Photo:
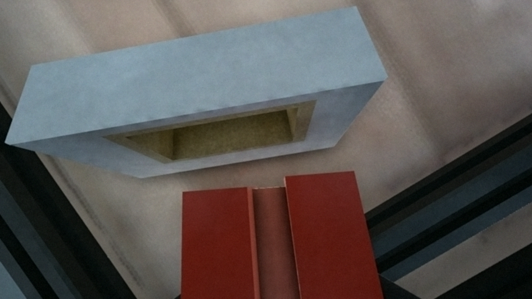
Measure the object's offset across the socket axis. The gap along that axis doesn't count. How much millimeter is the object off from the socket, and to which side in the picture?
11.9 mm to the right
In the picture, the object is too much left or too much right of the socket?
Too much right
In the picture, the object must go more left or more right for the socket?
More left
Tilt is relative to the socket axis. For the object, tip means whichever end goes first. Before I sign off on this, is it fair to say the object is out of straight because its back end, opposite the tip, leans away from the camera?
Yes
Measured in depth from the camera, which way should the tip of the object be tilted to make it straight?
Away from the camera
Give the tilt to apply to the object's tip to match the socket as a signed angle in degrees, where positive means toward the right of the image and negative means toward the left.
-2°
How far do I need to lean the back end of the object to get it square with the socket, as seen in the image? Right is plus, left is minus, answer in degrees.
2°
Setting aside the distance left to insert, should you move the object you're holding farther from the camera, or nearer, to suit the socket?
Farther
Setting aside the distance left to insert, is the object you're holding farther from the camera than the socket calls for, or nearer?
Nearer
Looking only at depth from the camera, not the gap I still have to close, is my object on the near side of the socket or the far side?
It's on the near side.
